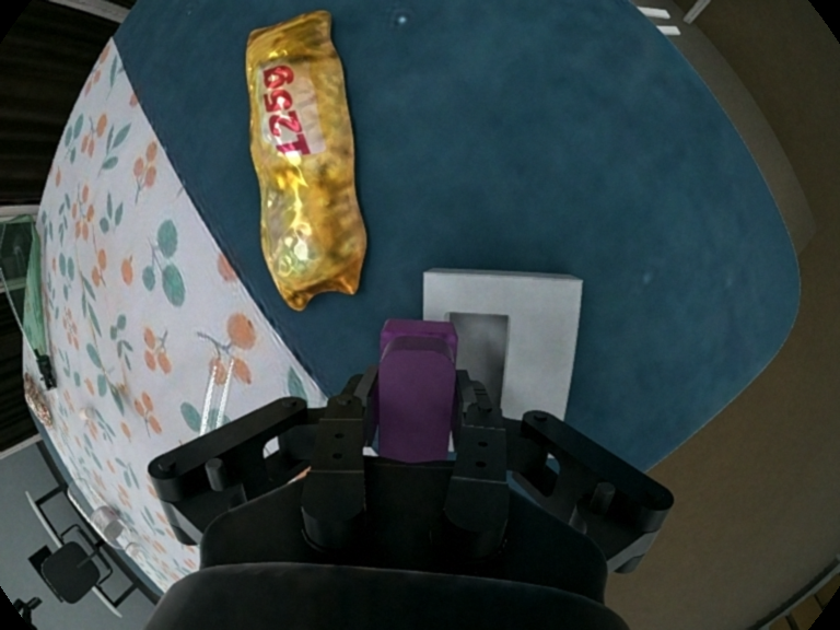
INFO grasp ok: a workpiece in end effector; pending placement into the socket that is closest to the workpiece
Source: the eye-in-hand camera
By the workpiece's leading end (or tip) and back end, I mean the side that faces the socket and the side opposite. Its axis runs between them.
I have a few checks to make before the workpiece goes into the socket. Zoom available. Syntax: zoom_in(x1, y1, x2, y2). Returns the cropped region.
zoom_in(270, 210, 590, 530)
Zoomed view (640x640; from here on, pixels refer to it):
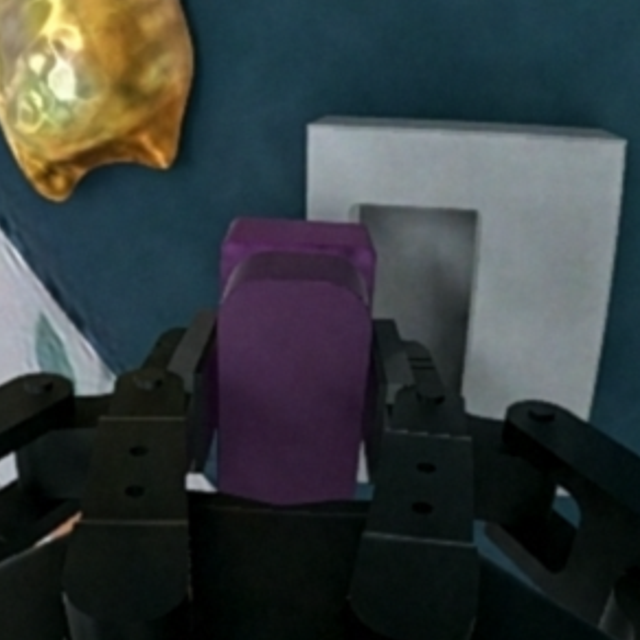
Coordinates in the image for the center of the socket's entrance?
[408, 330]
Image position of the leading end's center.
[294, 346]
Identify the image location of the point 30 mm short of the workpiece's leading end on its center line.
[290, 407]
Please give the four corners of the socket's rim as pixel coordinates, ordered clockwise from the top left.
[348, 202], [482, 210], [460, 443], [340, 433]
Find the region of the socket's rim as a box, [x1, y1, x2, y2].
[340, 202, 482, 443]
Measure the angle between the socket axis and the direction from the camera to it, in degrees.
22 degrees
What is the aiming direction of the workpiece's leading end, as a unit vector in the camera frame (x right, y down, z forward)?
[0.02, -0.23, 0.97]
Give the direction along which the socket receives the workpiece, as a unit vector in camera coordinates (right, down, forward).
[0.21, -0.21, 0.96]
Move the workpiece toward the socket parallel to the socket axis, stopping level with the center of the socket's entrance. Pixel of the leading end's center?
[304, 328]
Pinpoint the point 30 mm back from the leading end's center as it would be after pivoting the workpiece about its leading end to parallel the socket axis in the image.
[262, 404]
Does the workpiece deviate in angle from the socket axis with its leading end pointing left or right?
left
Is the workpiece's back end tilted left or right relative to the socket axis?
right
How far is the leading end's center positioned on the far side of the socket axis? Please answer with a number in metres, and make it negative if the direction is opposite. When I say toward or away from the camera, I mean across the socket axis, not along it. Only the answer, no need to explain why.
0.0087
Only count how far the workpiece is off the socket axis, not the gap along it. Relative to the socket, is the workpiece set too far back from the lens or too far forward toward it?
Too far back from the lens, 8.7 mm.
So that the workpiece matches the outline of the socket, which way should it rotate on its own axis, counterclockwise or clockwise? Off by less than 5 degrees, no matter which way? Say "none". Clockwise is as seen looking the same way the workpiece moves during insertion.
none
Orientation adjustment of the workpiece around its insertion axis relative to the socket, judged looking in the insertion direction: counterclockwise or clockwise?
counterclockwise
